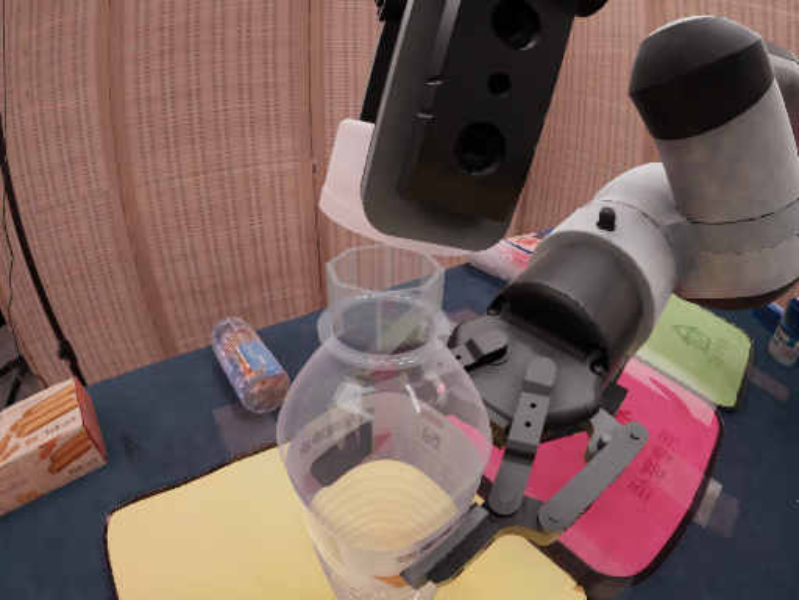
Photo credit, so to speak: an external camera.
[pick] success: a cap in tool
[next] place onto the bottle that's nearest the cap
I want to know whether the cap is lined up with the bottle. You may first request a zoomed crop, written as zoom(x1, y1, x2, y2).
zoom(290, 130, 570, 410)
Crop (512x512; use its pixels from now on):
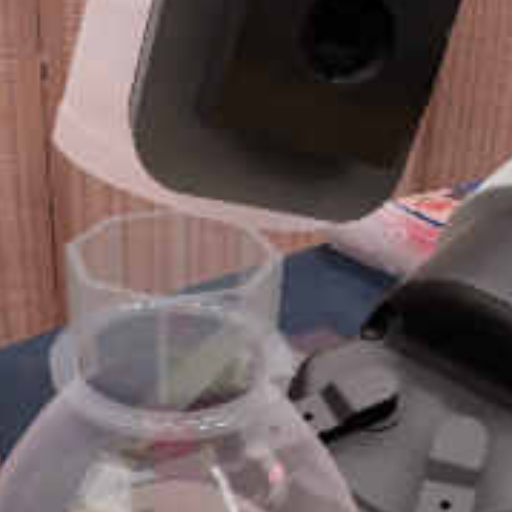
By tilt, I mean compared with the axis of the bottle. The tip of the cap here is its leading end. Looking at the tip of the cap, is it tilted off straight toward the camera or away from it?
Toward
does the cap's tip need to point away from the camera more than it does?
yes
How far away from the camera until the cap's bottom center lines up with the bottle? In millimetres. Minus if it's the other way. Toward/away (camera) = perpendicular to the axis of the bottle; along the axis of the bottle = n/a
3.7
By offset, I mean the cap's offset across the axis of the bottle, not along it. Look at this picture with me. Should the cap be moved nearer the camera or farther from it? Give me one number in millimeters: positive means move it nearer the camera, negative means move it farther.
-3.7 mm
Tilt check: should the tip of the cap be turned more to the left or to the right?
right
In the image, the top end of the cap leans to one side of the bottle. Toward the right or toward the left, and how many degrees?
Toward the right, 14°
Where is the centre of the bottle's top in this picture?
[173, 249]
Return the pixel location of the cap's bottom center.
[198, 167]
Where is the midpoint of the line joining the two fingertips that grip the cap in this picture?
[226, 71]
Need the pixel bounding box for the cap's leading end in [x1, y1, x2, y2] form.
[53, 119, 337, 232]
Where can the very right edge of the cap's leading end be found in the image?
[335, 206]
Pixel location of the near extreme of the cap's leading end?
[201, 217]
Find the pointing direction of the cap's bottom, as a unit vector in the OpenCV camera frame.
[-0.28, 0.85, 0.44]
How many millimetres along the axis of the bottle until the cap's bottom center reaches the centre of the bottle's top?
11.6 mm
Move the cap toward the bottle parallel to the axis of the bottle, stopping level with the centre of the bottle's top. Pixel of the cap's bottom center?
[194, 263]
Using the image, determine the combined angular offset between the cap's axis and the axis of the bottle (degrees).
14°
